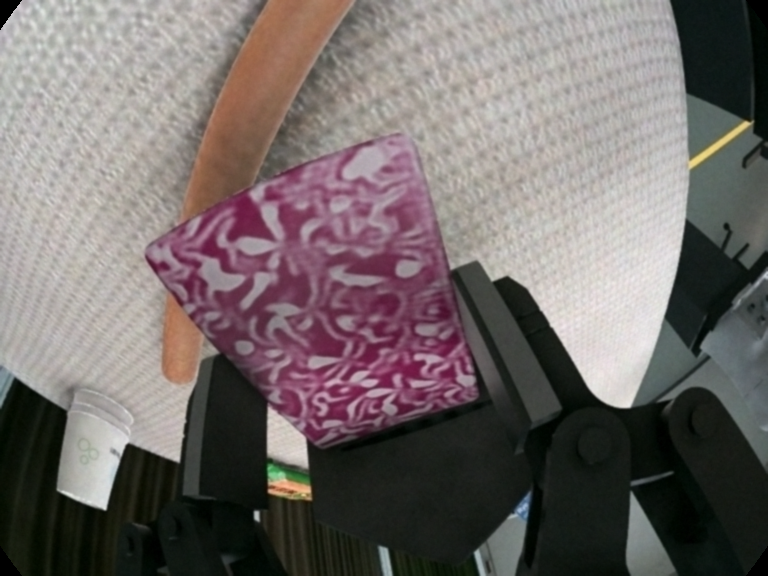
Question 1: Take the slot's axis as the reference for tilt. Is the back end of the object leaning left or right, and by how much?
Left, 2°

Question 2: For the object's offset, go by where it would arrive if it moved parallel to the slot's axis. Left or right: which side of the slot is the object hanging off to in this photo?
left

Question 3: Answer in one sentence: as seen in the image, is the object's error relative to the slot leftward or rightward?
Its error is leftward.

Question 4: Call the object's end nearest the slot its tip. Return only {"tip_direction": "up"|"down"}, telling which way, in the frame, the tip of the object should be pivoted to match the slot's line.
{"tip_direction": "up"}
